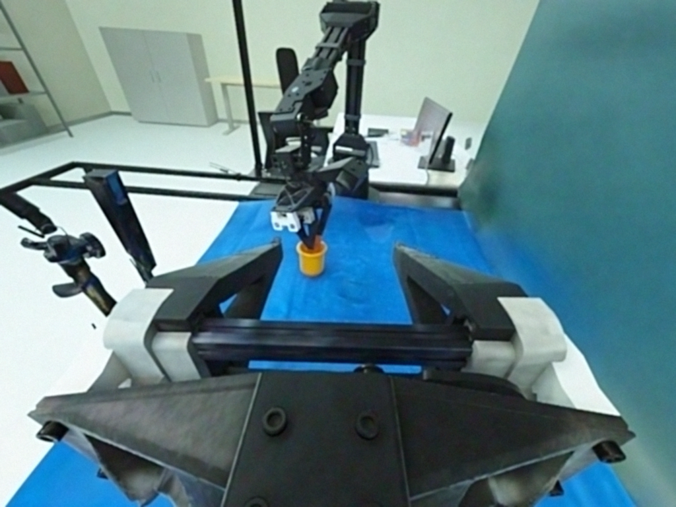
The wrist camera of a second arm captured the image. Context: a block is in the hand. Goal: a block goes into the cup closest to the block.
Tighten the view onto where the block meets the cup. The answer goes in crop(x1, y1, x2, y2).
crop(270, 200, 370, 300)
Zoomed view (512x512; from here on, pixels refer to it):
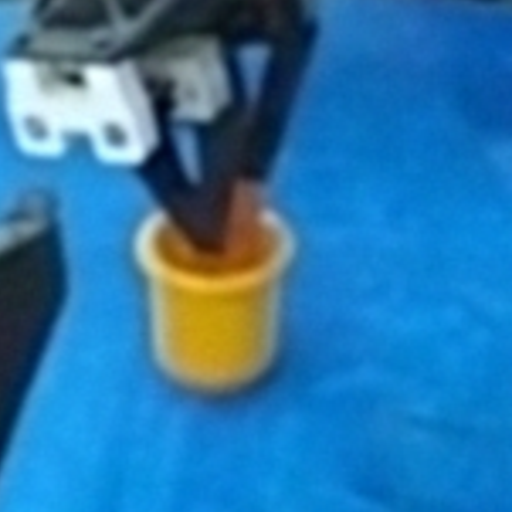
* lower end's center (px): [223, 248]
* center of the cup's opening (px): [215, 240]
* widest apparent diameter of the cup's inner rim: 126 px
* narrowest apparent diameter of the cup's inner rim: 75 px
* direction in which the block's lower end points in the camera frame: [-0.12, 0.79, 0.60]
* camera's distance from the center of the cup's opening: 53.6 cm
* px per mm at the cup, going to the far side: 1.5
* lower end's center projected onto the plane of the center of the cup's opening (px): [223, 250]
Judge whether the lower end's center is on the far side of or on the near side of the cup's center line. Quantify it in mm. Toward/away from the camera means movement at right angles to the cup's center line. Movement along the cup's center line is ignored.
Can't tell exactly from this view: somewhere between 12.0 mm to the near side and 2.0 mm to the near side. A closer look or another angle would help.
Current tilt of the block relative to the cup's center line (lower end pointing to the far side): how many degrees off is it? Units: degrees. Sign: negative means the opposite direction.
0
